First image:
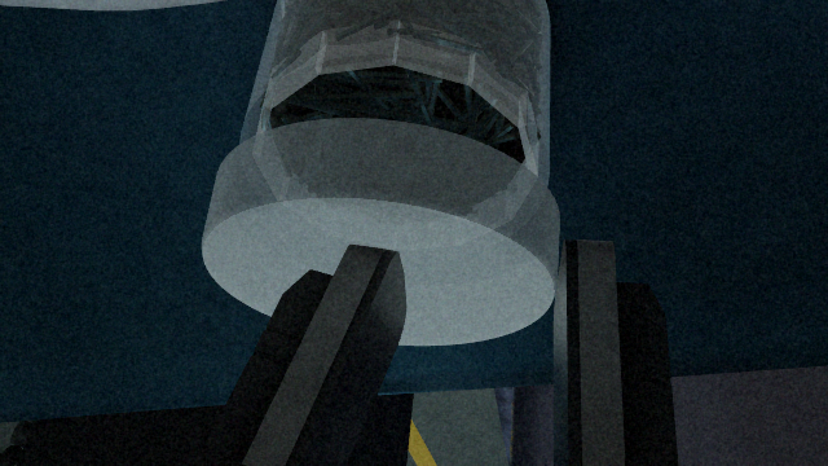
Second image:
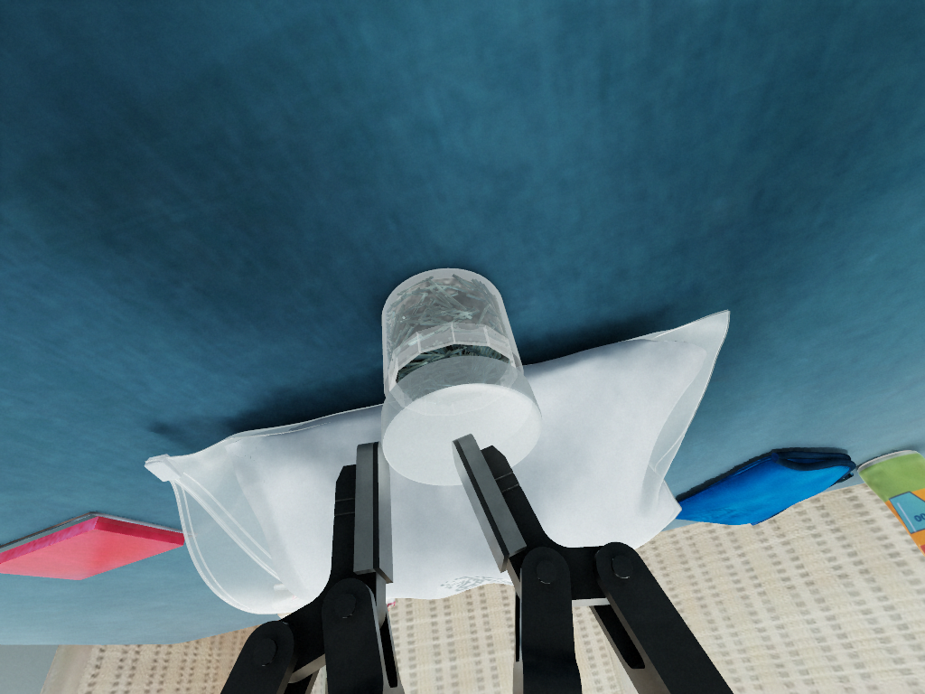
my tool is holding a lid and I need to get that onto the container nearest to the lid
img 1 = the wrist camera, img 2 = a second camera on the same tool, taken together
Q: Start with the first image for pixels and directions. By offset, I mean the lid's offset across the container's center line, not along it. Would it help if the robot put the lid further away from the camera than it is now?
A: Yes

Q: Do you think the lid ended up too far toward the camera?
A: Yes

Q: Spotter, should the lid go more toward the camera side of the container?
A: No

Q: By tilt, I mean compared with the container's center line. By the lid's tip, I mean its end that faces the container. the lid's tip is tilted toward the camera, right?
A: yes
